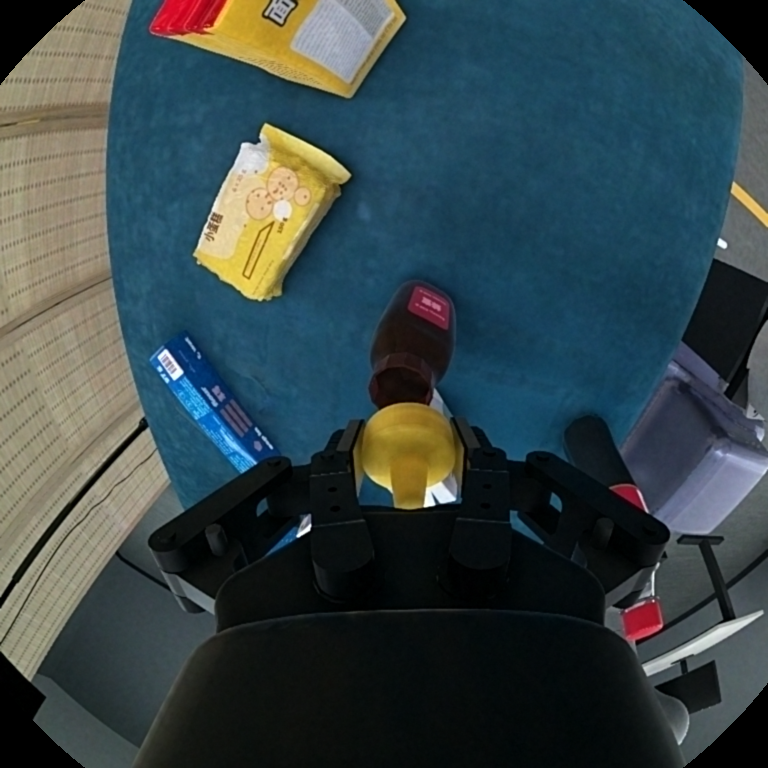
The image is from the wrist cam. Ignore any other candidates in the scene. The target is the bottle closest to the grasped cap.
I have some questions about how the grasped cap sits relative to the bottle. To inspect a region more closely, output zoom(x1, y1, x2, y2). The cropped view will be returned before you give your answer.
zoom(300, 290, 560, 550)
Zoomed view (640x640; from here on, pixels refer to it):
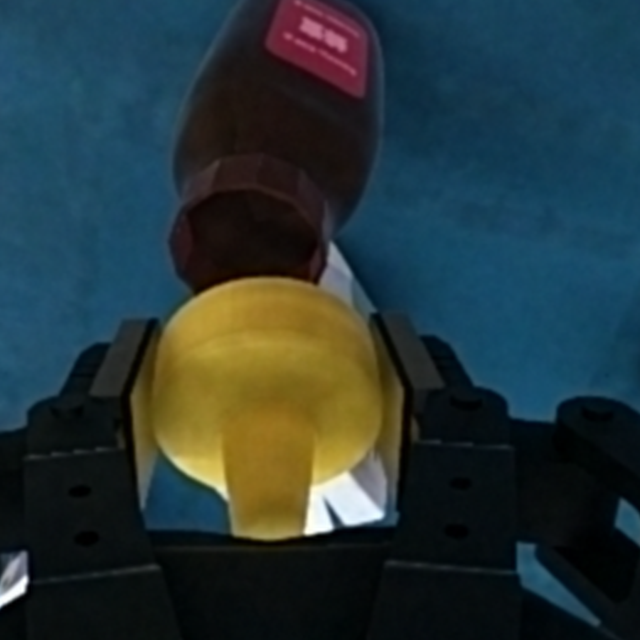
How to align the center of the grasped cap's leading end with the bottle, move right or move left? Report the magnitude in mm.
8.7 mm left
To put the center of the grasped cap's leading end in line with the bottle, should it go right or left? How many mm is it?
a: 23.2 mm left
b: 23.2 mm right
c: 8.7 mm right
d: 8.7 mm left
d
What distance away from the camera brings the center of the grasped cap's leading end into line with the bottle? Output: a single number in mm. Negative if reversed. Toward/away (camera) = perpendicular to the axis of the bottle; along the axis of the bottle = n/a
-2.1
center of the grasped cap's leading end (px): (266, 363)
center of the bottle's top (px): (247, 253)
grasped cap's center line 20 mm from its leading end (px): (267, 442)
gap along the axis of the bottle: 31.4 mm
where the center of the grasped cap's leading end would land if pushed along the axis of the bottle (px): (284, 270)
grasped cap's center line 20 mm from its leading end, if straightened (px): (250, 439)
